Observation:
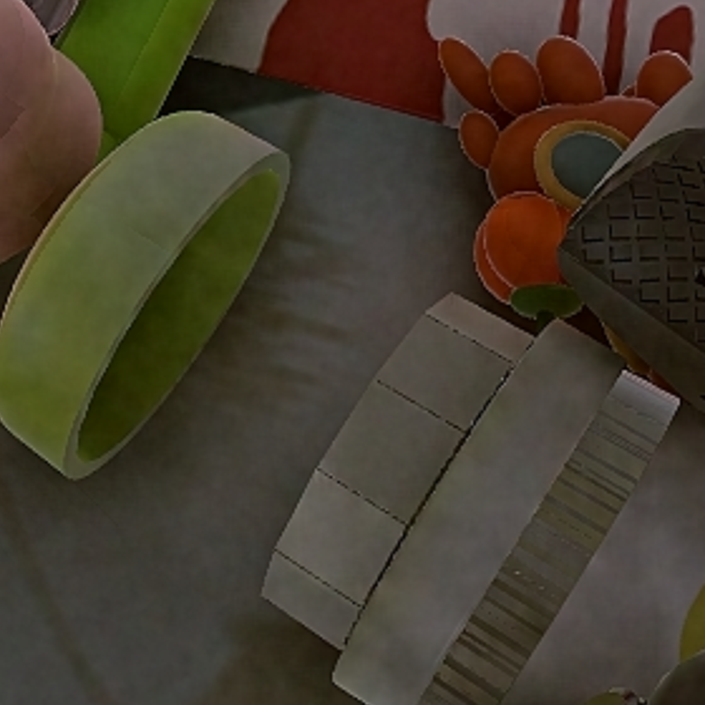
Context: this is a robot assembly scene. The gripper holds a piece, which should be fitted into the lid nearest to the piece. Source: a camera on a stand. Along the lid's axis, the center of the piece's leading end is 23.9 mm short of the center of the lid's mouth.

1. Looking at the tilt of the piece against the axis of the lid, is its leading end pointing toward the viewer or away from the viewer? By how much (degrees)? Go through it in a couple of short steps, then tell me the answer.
Leading end at (360, 448)
30 mm back along its center line: (635, 618)
If it were straight, that would be at (625, 625)
The difference has a component of 6.1 px toward the viewer
At about 2.14 px/mm, that's 6.1 / 2.14 = 2.9 mm
Its back end leans asin(2.9 / 30) = 6° that way, so its leading end points away from the viewer
Answer: away, 6 degrees
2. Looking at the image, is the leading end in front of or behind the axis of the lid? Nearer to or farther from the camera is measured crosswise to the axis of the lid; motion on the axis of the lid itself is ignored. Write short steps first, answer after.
Leading end at (360, 448), lid at (181, 319)
Gap along the axis ≈ 23.9 mm
Pushed straight in, it lands at (172, 322)
Its miss has a component of 5.2 px toward the viewer
Scale that way ≈ 1.84 px/mm
Offset = 5.2 / 1.84 = 2.8 mm
Answer: in front
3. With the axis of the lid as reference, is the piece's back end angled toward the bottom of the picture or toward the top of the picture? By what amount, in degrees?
up, 2 degrees
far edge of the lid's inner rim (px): (206, 336)
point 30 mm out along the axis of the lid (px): (416, 475)
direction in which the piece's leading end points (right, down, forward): [-0.79, -0.49, 0.38]
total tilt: 6 degrees
